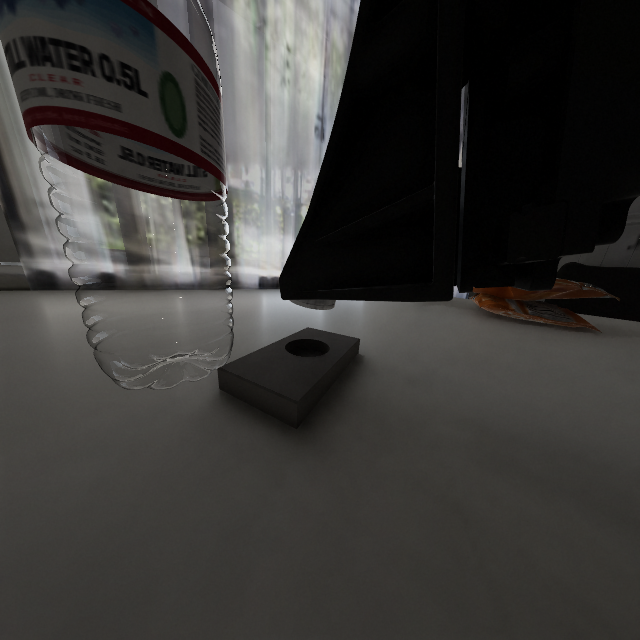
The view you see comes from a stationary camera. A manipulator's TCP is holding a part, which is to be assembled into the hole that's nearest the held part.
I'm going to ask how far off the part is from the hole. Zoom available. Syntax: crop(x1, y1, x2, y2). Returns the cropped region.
crop(260, 260, 380, 380)
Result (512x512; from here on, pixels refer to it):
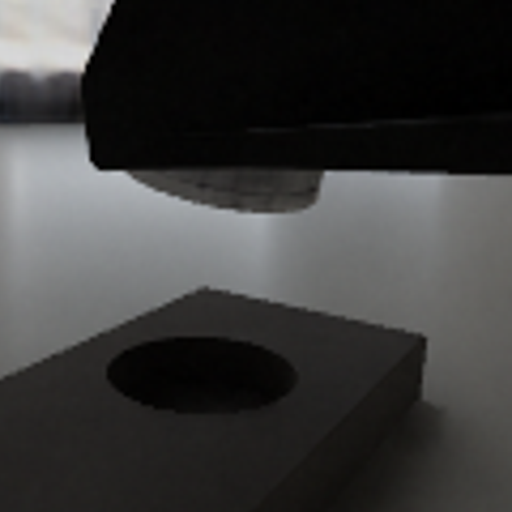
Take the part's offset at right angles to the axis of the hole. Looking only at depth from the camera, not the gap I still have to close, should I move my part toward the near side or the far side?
Toward the far side.
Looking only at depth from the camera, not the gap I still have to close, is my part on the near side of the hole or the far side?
It's on the near side.
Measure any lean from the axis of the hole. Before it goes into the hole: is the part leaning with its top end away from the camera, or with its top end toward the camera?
toward
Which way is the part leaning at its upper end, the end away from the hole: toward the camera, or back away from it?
Toward the camera
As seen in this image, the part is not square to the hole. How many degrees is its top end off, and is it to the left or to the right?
7.9 degrees, to the right
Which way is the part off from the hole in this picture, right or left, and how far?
Right, 1 mm
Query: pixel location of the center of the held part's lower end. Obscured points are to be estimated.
(219, 175)
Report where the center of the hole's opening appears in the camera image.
(202, 370)
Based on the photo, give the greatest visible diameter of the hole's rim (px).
190
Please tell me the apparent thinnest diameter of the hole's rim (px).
77
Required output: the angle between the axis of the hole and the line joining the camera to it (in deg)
66.5
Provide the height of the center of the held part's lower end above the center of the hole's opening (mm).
32
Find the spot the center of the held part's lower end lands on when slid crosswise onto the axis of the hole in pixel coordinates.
(211, 170)
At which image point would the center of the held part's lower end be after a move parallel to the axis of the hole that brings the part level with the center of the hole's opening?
(210, 382)
